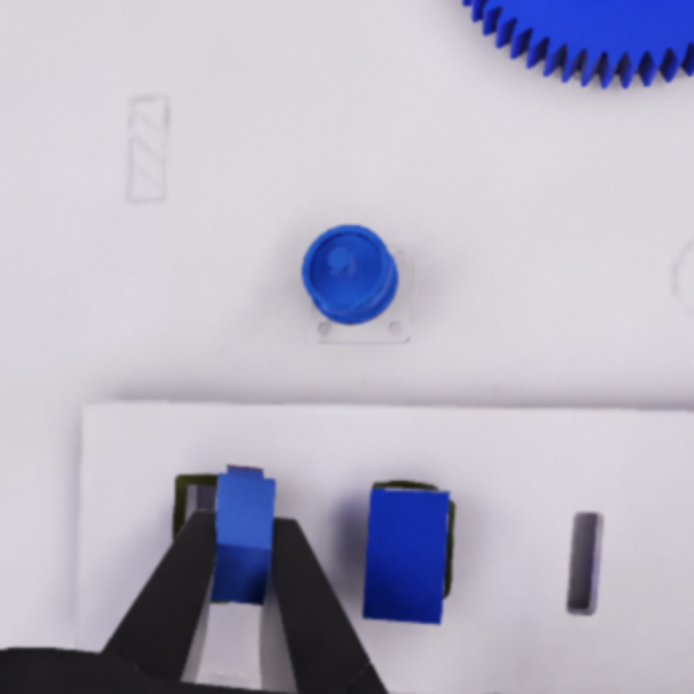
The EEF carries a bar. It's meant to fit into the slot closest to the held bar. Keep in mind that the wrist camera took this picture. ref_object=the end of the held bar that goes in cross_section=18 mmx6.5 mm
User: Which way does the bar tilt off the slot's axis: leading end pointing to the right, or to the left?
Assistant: left

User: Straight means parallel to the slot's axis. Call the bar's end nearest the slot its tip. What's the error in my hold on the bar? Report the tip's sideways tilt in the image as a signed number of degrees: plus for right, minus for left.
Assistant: -11°

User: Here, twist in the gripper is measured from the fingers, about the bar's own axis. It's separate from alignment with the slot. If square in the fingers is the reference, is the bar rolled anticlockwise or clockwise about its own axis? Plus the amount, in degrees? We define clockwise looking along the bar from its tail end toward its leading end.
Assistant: 0°

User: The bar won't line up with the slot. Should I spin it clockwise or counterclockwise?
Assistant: Spin it 5° counterclockwise.

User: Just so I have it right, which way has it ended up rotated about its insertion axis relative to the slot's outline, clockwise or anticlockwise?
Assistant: Clockwise

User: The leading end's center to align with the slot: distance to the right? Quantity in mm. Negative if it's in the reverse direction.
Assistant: -7.7

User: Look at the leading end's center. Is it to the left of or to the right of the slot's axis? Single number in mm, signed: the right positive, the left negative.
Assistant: 7.7

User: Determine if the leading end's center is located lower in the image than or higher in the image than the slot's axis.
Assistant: higher

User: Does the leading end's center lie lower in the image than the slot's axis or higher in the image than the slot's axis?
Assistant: higher

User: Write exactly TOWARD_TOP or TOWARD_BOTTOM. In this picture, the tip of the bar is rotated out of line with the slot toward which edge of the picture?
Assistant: TOWARD_TOP

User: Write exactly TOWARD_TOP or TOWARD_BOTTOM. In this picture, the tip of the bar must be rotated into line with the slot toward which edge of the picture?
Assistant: TOWARD_BOTTOM

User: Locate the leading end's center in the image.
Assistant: (239, 513)

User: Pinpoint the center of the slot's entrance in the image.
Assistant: (203, 537)

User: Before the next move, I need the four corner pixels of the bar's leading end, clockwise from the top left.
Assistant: (227, 464), (263, 467), (252, 561), (217, 558)

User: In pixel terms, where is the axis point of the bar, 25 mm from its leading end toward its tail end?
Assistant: (240, 570)

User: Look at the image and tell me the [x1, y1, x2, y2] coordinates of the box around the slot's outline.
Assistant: [181, 484, 225, 591]

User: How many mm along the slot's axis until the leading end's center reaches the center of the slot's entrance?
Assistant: Hard to tell when looking along the axis: roughly 0 to 12 mm. A look from the side would settle it.

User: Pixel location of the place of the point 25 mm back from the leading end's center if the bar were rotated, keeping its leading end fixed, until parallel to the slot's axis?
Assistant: (207, 519)

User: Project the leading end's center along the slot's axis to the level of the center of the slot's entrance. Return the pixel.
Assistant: (244, 513)

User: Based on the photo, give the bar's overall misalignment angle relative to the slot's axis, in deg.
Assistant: 22°
